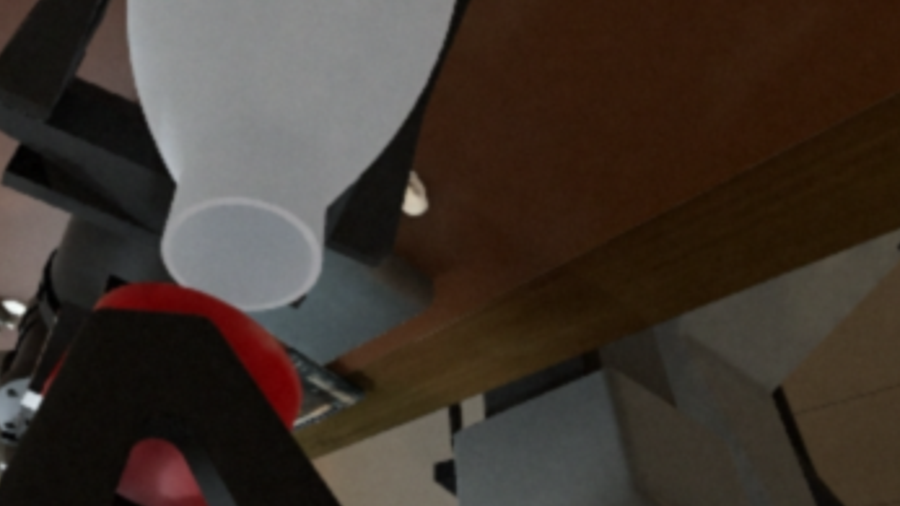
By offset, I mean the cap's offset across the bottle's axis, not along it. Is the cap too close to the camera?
No.
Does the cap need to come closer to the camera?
Yes.
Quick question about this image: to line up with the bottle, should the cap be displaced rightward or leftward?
It should be displaced rightward.
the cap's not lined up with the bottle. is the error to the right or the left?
to the left
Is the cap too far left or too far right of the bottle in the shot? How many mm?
Left, 3.7 mm
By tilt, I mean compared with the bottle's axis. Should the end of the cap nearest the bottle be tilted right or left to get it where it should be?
left
